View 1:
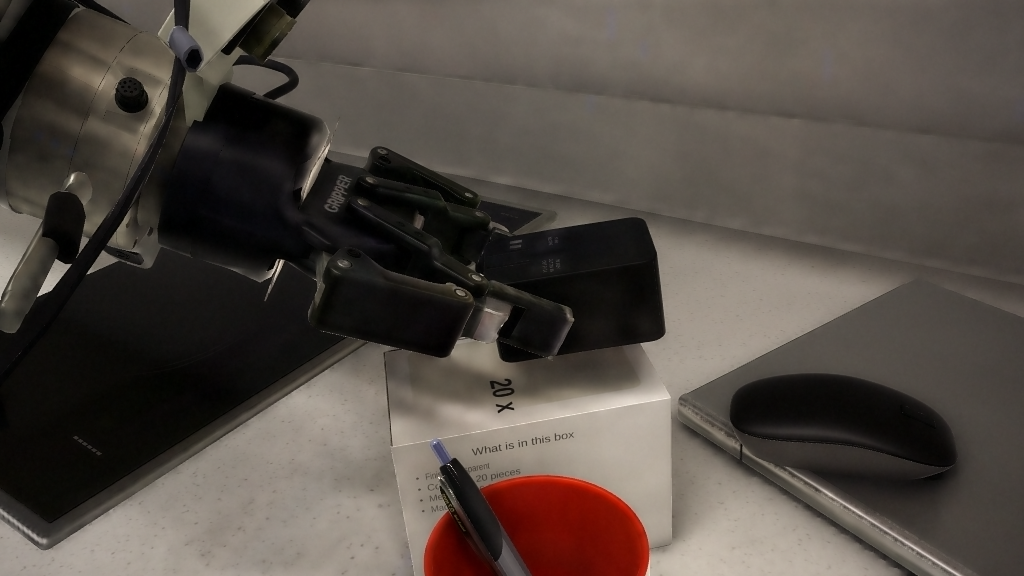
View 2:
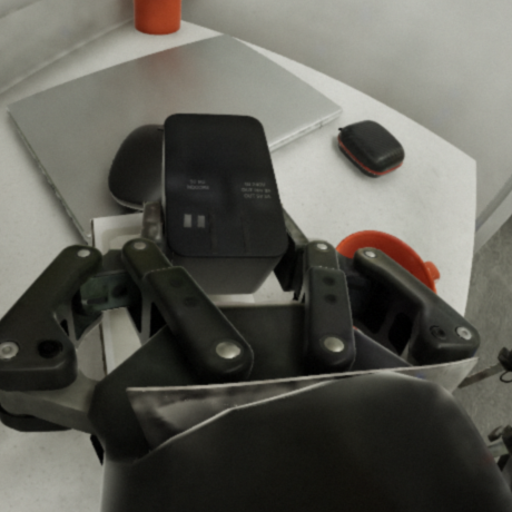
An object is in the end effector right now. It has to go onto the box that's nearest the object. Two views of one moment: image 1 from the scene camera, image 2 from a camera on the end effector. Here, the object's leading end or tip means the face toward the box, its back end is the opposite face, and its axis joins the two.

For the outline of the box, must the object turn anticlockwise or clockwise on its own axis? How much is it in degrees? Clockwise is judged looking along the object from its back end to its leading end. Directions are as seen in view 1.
anticlockwise, 10°

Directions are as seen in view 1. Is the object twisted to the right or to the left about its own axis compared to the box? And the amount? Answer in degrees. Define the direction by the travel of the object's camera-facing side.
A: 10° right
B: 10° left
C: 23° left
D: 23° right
B

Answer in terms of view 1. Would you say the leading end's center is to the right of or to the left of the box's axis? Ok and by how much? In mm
right, 31 mm

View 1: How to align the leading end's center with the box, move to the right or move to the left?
left

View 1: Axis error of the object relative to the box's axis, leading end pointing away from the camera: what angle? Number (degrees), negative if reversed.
0

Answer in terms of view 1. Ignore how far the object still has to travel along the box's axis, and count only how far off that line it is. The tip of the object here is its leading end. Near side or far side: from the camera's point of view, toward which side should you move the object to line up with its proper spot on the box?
Far side

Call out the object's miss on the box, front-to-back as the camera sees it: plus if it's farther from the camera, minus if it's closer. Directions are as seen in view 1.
-14 mm

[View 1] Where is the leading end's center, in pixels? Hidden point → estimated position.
(579, 325)

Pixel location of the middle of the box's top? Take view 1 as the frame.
(517, 372)

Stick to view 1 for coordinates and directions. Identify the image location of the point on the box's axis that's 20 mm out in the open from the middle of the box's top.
(514, 337)

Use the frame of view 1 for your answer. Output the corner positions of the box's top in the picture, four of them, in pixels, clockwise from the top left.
(381, 350), (622, 310), (674, 397), (390, 447)

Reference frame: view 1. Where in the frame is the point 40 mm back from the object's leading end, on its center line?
(566, 249)

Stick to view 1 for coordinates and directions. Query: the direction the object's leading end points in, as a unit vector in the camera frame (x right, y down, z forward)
[0.18, 0.87, 0.46]

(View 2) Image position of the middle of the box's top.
(177, 307)

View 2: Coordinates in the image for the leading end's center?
(209, 224)

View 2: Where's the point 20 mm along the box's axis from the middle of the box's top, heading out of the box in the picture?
(181, 290)

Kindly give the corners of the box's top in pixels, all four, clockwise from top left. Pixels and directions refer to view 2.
(89, 218), (223, 202), (285, 410), (109, 443)

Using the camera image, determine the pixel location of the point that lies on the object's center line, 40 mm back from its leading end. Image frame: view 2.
(222, 174)

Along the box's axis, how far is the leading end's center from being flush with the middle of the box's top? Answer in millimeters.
32 mm

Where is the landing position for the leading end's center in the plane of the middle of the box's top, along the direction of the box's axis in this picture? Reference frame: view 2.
(201, 257)

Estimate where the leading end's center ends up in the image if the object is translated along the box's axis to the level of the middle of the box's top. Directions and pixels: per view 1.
(582, 383)

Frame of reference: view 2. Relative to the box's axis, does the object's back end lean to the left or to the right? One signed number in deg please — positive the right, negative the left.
+1
